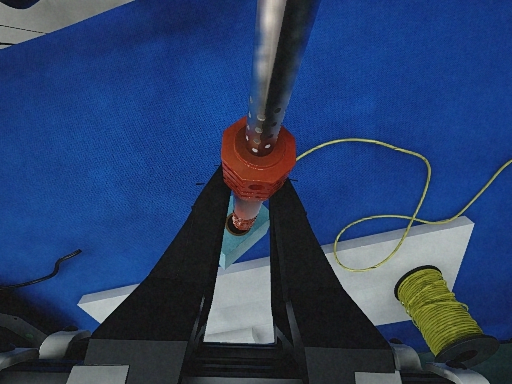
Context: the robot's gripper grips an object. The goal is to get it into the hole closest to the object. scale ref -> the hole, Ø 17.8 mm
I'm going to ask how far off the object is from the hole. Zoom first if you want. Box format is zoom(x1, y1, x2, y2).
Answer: zoom(190, 160, 290, 260)
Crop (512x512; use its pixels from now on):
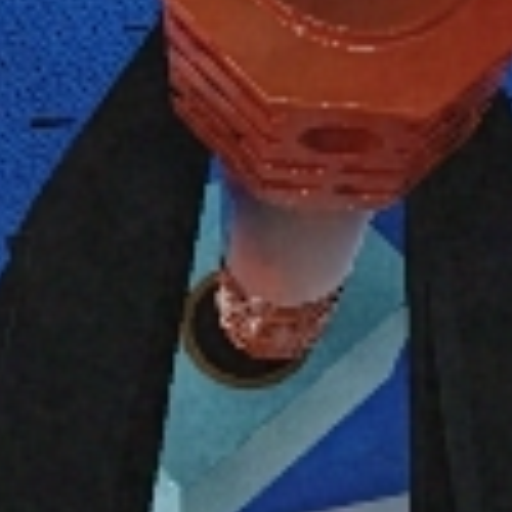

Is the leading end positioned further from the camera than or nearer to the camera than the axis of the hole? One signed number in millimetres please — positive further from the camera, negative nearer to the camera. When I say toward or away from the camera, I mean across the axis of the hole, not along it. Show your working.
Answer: Leading end at [274, 306], hole at [248, 324]
Gap along the axis ≈ 8.4 mm
Pushed straight in, it lands at [270, 328]
Its miss has a component of 0.7 px nearer to the camera
Scale that way ≈ 5.84 px/mm
Offset = 0.7 / 5.84 = 0.1 mm
=> -0.1

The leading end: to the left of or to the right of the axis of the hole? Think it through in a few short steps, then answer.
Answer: Leading end at [274, 306], hole at [248, 324]
Gap along the axis ≈ 8.4 mm
Pushed straight in, it lands at [270, 328]
Its miss has a component of 22.2 px to the right
Scale that way ≈ 6.33 px/mm
Offset = 22.2 / 6.33 = 3.5 mm
=> Right

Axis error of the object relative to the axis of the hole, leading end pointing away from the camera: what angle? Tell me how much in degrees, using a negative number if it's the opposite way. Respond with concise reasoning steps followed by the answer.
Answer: If it were straight, the object would be seen about 25° from end-on
It's seen about 13° from end-on
Its back end leans 25 - 13 = 12° nearer to the camera, so its leading end points further from the camera
=> 12
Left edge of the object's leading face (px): [219, 297]
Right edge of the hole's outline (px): [303, 333]
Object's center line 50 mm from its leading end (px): [296, 206]
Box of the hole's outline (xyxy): [192, 274, 304, 377]
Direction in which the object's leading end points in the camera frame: [-0.10, 0.34, 0.94]
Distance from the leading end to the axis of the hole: 3.5 mm
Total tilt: 12°
